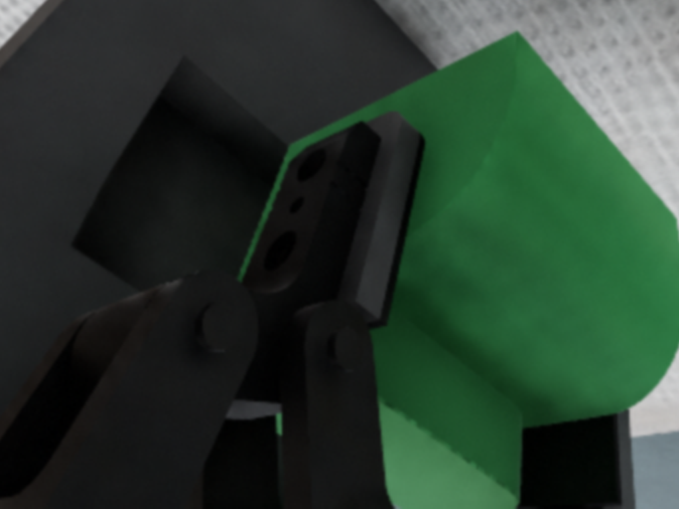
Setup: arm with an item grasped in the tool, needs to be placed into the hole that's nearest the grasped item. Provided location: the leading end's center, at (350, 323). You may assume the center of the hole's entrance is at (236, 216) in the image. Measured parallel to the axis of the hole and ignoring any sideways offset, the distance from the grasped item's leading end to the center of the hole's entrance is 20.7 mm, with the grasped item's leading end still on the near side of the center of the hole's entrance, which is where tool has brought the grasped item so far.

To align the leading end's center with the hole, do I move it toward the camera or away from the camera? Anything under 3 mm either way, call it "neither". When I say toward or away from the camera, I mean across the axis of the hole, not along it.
toward

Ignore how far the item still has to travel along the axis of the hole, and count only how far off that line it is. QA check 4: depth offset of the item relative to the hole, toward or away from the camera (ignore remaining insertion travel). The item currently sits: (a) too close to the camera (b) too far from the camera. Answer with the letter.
b

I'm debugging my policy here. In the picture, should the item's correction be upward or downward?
Upward

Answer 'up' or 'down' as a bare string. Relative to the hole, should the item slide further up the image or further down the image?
up

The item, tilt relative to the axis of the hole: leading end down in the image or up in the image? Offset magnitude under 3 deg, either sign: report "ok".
ok

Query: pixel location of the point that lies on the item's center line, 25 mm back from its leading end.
(440, 297)

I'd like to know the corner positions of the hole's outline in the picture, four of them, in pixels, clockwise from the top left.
(184, 54), (348, 199), (294, 394), (65, 242)

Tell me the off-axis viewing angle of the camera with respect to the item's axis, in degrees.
47.5 deg

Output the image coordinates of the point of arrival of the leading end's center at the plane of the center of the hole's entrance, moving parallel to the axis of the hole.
(285, 341)

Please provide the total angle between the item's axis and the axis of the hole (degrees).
1.2 deg
